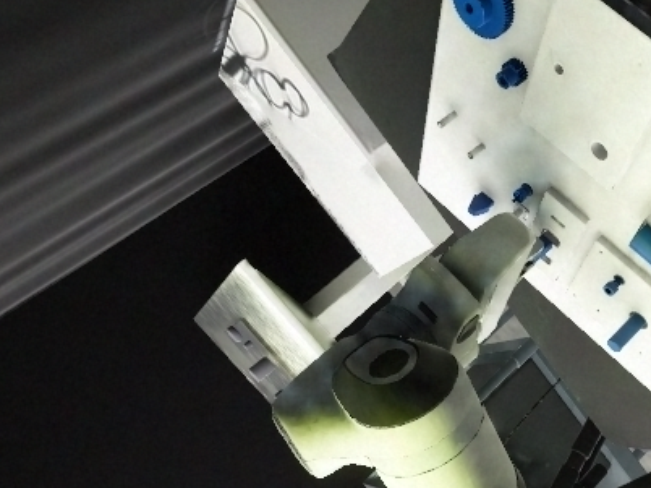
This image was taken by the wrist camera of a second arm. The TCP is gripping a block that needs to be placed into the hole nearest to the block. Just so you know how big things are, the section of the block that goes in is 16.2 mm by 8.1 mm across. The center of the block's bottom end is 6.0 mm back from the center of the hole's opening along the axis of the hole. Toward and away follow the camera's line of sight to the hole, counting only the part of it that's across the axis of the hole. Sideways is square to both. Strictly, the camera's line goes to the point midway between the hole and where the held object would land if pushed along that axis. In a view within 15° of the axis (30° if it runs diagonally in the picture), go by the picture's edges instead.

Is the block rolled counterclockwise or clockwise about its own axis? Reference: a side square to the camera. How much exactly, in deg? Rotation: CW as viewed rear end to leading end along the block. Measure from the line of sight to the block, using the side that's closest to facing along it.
Can't tell exactly from this view: somewhere between 11° counterclockwise and 55° counterclockwise. I'd look again from closer, or from another side.
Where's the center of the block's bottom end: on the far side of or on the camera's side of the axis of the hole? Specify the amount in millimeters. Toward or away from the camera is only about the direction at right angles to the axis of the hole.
Can't tell exactly from this view: probably between 8.0 mm to the camera's side and 5.0 mm to the far side. A closer look or another angle would help.
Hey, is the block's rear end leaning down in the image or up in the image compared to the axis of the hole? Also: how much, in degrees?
Can't tell exactly from this view: somewhere between 14° up and 14° down. I'd look again from closer, or from another side.
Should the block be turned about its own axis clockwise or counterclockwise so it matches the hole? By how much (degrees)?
Hard to tell from this view: probably between 22° clockwise and 21° counterclockwise. I'd look again from closer, or from another side.
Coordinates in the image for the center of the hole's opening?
[551, 237]
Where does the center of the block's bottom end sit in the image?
[546, 241]
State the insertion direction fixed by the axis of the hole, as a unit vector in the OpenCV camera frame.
[0.68, -0.61, 0.41]
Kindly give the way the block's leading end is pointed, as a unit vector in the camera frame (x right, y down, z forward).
[0.71, -0.56, 0.42]
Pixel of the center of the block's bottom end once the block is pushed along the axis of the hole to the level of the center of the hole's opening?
[550, 237]
